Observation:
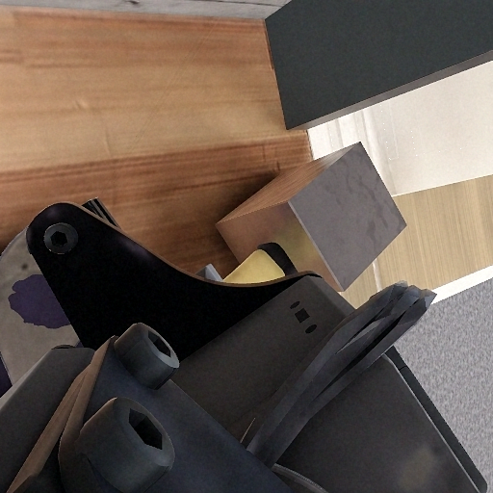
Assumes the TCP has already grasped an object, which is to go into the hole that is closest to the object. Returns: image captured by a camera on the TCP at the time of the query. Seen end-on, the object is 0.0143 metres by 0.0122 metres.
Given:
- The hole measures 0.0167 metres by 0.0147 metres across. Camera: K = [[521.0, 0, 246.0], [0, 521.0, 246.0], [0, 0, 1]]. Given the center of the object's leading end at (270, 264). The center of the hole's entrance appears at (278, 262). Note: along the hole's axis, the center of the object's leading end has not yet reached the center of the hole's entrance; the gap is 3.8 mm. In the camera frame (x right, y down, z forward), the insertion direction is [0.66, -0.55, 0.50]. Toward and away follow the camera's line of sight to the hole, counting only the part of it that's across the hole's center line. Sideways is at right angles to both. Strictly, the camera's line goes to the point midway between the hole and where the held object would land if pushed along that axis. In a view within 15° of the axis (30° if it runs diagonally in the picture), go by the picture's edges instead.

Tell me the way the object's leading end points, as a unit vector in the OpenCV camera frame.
[0.67, -0.56, 0.48]

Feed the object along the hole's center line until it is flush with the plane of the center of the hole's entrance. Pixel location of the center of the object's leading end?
(277, 258)

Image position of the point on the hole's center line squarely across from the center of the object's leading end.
(271, 268)

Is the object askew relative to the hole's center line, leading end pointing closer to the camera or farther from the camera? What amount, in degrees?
closer, 1 degree

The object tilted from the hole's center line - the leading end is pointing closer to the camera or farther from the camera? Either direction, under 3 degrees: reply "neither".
neither

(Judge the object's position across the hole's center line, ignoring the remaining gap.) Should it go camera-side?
No.

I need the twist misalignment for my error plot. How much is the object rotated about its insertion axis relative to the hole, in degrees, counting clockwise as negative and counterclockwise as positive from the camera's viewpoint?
20°
